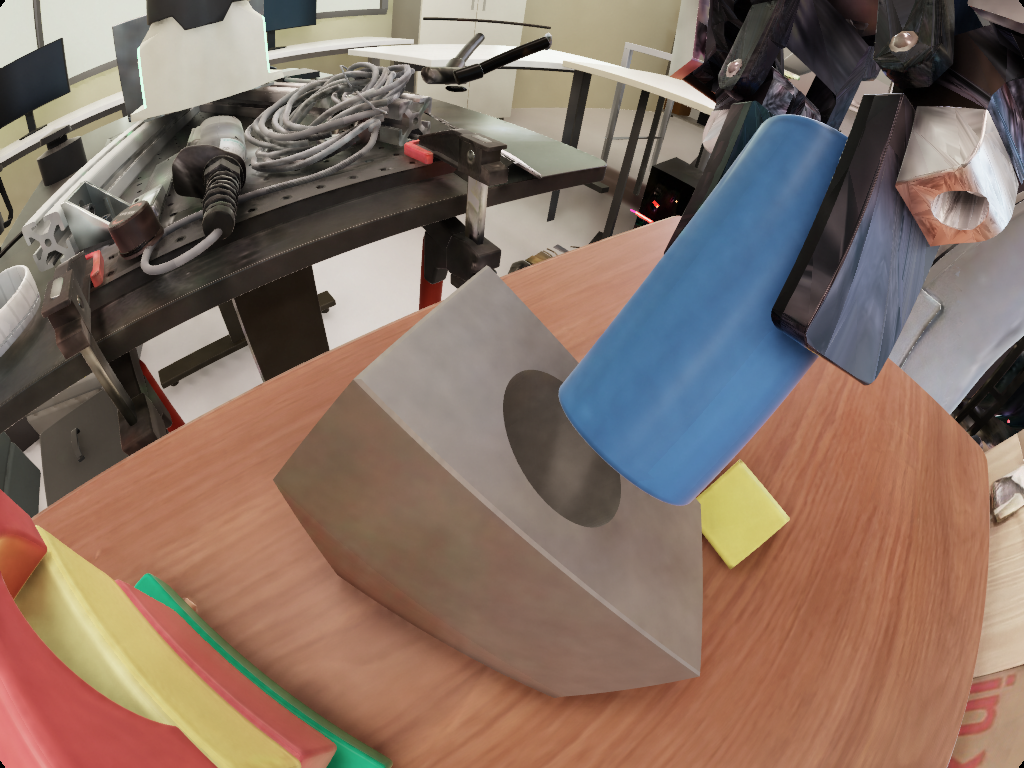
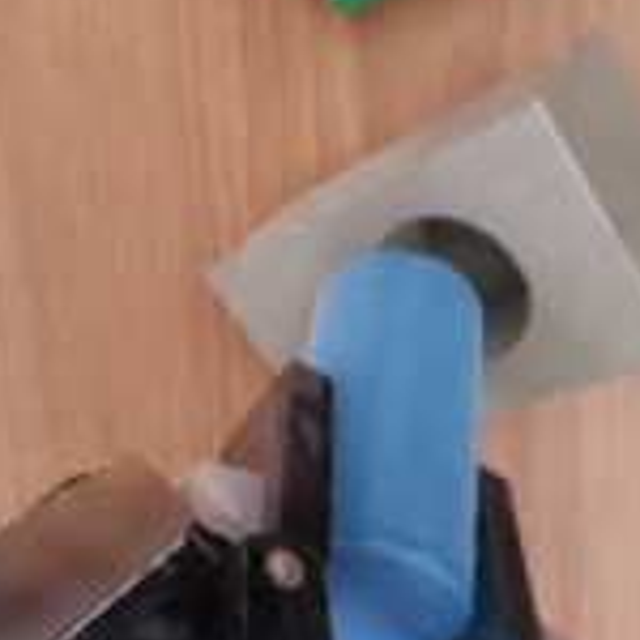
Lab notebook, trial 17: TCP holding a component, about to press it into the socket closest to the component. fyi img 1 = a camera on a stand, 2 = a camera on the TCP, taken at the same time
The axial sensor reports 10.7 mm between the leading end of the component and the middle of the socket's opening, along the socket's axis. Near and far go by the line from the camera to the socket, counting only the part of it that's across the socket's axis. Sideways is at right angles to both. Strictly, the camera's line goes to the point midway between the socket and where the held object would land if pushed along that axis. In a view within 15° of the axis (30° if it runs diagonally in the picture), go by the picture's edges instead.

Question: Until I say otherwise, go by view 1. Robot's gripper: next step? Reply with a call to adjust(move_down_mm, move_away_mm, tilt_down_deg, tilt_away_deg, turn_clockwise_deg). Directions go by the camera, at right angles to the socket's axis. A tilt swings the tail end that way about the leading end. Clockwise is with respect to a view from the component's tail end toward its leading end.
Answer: adjust(-5.0, 1.2, 19, -9, 0)
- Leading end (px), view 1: (625, 444)
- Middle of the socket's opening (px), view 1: (568, 445)
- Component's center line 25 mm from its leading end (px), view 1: (719, 331)
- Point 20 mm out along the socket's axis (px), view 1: (656, 392)
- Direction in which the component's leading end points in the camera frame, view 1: [-0.57, 0.76, 0.32]
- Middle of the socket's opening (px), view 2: (447, 293)
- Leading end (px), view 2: (399, 314)
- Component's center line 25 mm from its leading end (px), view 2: (386, 414)
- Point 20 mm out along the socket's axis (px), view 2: (403, 351)
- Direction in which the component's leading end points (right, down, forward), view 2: [0.09, -0.67, 0.73]
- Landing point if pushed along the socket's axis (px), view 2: (422, 285)
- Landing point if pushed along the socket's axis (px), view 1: (578, 470)
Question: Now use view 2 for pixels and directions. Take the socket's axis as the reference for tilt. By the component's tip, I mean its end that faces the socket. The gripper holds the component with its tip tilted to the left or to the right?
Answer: The tip is tilted to the left.
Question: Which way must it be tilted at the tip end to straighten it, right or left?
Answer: right
